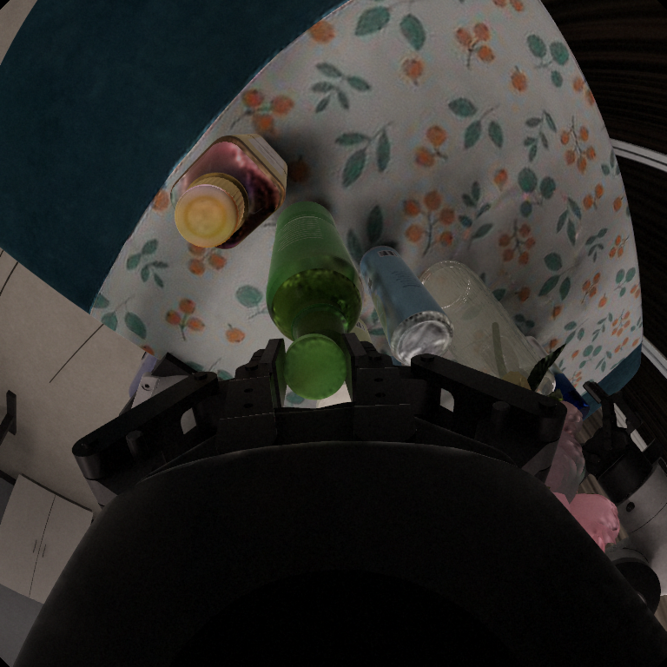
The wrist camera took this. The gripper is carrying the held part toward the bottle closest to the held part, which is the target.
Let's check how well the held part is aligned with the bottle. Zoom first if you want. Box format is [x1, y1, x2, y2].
[250, 310, 360, 420]
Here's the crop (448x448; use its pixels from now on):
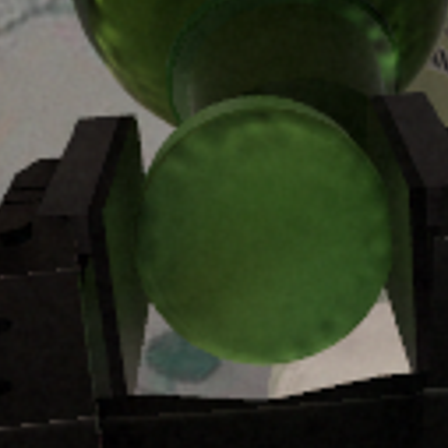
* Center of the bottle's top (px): (296, 162)
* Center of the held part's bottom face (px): (259, 215)
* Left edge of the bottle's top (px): (193, 175)
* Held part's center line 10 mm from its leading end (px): (262, 229)
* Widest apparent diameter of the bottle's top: 206 px
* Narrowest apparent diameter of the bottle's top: 158 px
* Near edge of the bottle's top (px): (287, 78)
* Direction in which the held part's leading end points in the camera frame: [-0.09, -0.06, 0.99]
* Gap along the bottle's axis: 8.2 mm
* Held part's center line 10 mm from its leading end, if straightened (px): (265, 272)
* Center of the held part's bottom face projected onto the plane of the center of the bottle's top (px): (254, 172)

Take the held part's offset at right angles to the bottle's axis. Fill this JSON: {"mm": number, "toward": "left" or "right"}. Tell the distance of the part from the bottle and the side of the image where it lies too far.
{"mm": 5.4, "toward": "left"}

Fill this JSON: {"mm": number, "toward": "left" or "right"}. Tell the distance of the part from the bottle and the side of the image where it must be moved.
{"mm": 5.4, "toward": "right"}

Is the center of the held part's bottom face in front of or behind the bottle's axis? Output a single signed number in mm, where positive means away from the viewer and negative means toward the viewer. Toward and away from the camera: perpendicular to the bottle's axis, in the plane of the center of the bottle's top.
0.8

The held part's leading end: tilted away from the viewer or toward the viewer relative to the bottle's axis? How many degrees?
Away, 33°

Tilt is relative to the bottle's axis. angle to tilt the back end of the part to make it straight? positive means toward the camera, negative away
-33°
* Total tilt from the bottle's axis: 33°
